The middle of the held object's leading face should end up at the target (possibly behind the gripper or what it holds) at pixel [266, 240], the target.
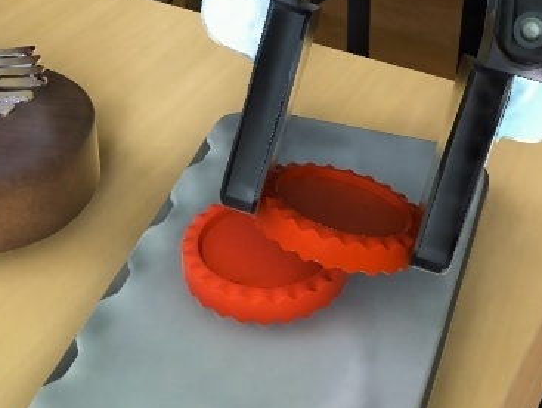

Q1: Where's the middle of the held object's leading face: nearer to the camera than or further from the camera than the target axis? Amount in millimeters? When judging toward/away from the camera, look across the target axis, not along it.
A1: 3 mm nearer
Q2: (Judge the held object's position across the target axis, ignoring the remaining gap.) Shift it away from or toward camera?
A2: Away
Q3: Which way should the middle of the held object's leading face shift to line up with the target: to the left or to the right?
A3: Left
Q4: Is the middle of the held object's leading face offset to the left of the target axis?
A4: No
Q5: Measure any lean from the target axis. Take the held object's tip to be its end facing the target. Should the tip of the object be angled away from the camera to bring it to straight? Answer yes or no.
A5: yes
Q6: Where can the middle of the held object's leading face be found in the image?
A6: [334, 230]
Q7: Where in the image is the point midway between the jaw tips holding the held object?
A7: [332, 235]
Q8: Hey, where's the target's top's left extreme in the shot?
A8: [181, 239]
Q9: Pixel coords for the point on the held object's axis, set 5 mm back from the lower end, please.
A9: [341, 207]
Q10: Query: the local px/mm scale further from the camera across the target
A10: 3.4
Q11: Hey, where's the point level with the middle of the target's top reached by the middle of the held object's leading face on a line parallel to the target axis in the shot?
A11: [333, 253]
